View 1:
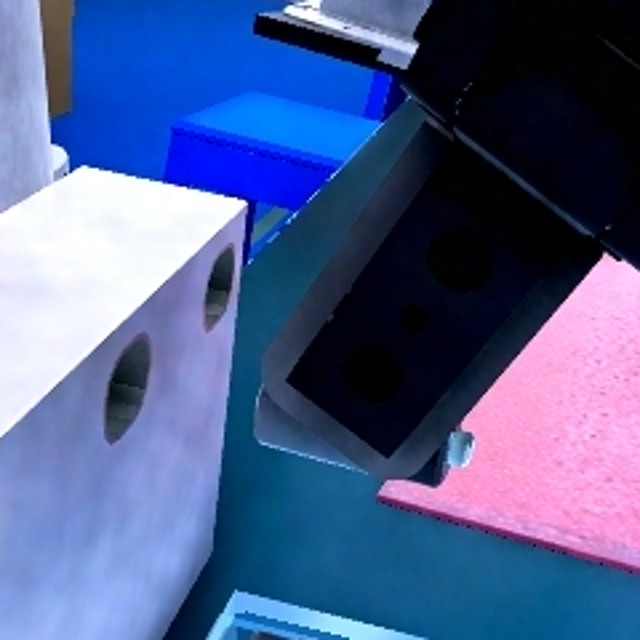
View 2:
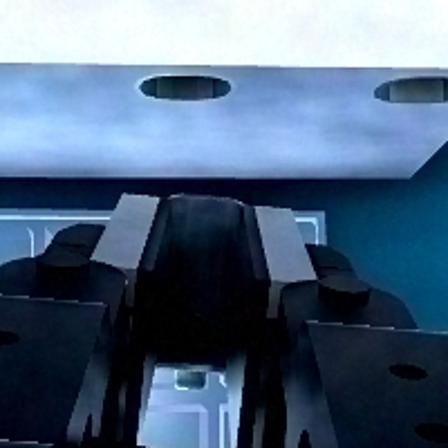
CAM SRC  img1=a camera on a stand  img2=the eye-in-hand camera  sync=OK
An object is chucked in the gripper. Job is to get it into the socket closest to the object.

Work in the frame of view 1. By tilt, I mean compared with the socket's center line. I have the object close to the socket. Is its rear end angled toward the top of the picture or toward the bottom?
Bottom

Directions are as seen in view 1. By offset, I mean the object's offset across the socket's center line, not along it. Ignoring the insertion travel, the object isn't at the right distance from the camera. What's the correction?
Bring it closer to the camera.

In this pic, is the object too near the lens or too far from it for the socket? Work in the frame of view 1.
Too far

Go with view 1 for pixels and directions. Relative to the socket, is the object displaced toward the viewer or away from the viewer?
Away from the viewer

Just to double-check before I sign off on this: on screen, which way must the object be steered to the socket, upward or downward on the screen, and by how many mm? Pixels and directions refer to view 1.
Downward, 3 mm

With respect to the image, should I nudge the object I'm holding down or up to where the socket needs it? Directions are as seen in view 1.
down

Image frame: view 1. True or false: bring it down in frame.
True

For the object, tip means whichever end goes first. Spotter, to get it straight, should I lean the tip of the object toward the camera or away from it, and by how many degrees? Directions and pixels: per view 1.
Toward the camera, 5.3°

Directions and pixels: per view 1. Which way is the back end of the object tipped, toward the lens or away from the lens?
Toward the lens
